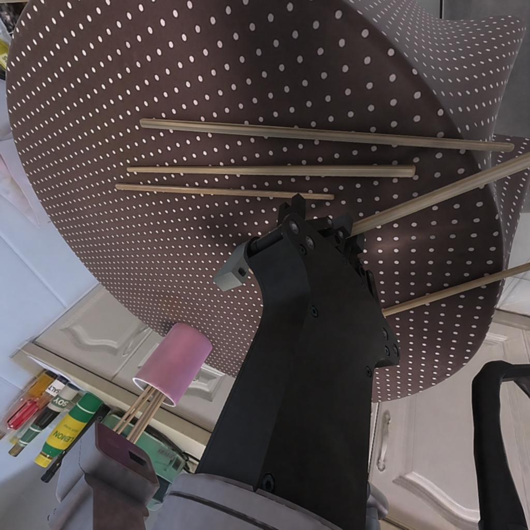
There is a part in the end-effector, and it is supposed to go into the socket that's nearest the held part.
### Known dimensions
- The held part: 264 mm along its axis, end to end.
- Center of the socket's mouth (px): (242, 271)
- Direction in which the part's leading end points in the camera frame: [-0.63, 0.25, 0.73]
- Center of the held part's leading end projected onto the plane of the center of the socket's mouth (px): (241, 273)

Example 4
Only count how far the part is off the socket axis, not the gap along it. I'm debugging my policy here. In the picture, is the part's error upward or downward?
Downward

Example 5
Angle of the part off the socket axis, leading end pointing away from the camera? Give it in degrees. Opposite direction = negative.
3.5

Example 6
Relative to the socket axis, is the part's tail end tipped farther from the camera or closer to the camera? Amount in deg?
Closer, 3.5 degrees

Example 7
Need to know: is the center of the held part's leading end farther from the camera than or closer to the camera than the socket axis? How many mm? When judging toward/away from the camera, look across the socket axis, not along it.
Closer, 2.0 mm

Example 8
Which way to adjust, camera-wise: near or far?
Far.
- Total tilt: 3.5 degrees
